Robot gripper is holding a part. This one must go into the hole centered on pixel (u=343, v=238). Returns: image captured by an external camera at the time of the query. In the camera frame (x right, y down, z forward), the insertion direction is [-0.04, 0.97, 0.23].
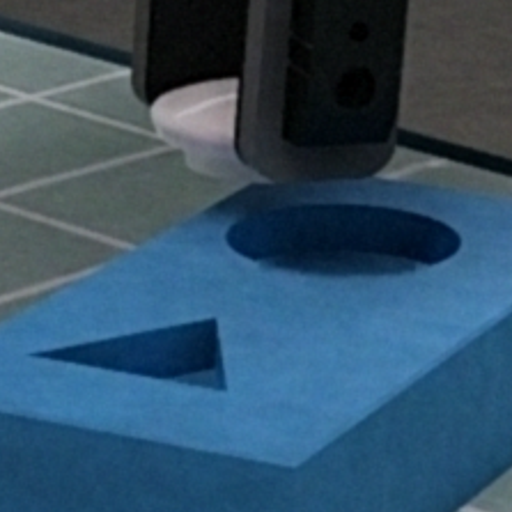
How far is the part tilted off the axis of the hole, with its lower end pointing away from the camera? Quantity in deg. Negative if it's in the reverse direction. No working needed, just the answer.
-1
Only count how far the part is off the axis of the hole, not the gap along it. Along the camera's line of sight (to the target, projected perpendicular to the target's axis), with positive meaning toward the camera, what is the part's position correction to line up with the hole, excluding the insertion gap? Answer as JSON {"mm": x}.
{"mm": 17}
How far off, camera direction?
17 mm too far from the camera.
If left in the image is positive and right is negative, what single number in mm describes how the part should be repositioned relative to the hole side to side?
-13 mm
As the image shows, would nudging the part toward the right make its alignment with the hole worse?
No
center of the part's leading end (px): (252, 164)
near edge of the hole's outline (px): (344, 275)
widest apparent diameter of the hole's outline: 235 px
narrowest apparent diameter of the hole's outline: 71 px
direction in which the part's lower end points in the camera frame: [-0.08, 0.98, 0.20]
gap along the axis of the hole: 5 mm
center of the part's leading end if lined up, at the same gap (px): (344, 202)
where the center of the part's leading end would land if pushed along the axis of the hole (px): (251, 200)
